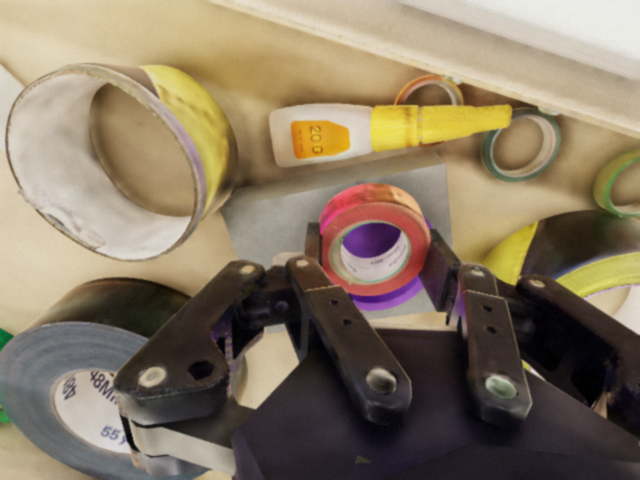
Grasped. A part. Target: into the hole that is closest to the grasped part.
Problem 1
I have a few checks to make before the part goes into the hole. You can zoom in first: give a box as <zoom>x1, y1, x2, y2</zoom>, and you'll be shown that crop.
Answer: <zoom>230, 50, 520, 340</zoom>
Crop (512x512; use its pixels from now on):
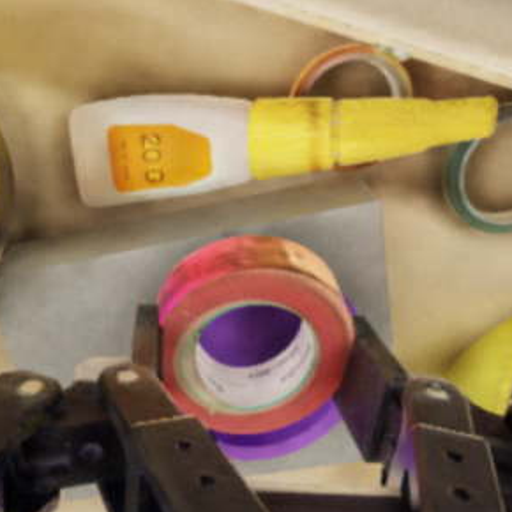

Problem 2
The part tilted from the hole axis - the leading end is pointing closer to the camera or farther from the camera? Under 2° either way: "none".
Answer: Closer

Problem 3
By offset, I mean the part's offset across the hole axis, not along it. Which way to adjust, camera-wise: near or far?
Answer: Far.

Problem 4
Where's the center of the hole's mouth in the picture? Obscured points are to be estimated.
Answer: (252, 368)

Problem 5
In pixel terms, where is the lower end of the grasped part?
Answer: (246, 320)

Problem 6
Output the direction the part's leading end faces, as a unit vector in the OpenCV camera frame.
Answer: [0.00, -0.58, 0.81]

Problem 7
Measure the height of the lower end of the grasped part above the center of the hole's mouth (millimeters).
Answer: 5.3

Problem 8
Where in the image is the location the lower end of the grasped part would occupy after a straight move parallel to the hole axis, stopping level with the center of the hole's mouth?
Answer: (245, 312)

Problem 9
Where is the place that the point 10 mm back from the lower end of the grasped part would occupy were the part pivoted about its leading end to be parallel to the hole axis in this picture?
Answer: (247, 337)
